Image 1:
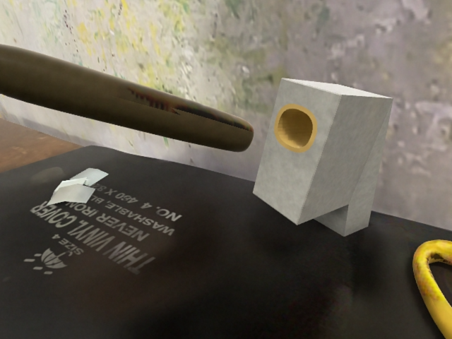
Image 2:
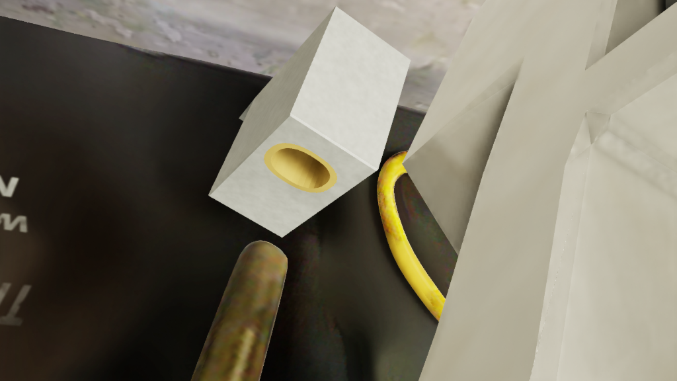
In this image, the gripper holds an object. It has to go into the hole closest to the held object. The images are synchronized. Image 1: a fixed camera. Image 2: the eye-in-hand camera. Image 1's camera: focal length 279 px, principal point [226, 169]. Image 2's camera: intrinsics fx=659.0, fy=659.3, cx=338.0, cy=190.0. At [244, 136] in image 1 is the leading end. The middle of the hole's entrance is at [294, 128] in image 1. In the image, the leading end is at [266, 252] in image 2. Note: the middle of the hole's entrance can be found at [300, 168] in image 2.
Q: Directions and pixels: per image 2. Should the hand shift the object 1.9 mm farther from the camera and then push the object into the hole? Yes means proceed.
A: No. That move goes the wrong way. Tilt the object's back end 2.6° left and 14.3° farther from the camera, pivoting on its leading end. Shift the object 1.9 mm closer to the camera. Then push it straight in.
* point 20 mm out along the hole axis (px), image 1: [258, 130]
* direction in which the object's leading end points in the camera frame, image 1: [0.73, 0.11, 0.68]
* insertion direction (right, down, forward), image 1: [0.78, -0.13, 0.62]
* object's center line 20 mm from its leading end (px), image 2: [246, 315]
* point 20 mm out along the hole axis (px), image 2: [277, 228]
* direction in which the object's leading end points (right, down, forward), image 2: [0.15, -0.64, 0.75]
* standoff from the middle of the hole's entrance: 26.7 mm
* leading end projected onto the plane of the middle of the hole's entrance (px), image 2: [297, 172]
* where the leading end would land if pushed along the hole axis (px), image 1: [293, 133]
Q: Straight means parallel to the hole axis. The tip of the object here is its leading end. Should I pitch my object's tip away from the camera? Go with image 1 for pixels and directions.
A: No.
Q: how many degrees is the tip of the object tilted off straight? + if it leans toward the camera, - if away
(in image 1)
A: -3.9°
